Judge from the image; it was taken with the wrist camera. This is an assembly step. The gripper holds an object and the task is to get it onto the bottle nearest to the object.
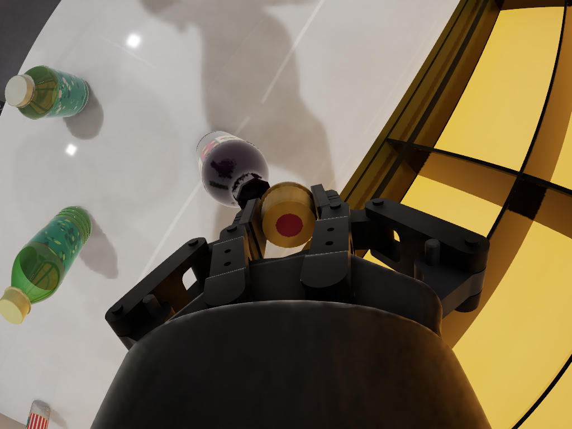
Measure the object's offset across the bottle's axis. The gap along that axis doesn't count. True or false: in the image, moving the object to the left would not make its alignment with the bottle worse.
True
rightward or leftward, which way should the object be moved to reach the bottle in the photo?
leftward
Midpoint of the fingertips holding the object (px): (288, 210)
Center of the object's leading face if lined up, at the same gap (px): (269, 213)
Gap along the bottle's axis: 3.33 cm
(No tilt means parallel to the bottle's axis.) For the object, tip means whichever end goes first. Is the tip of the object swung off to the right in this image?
Yes.
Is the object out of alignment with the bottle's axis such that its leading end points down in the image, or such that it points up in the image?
Up
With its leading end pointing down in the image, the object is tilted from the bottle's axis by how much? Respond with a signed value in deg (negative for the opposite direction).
-7
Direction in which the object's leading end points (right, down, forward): [-0.03, -0.47, 0.88]
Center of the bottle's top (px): (255, 196)
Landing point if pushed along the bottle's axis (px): (271, 192)
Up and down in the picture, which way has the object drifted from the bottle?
Up
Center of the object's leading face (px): (287, 208)
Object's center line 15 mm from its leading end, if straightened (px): (297, 217)
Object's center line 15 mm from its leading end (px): (288, 220)
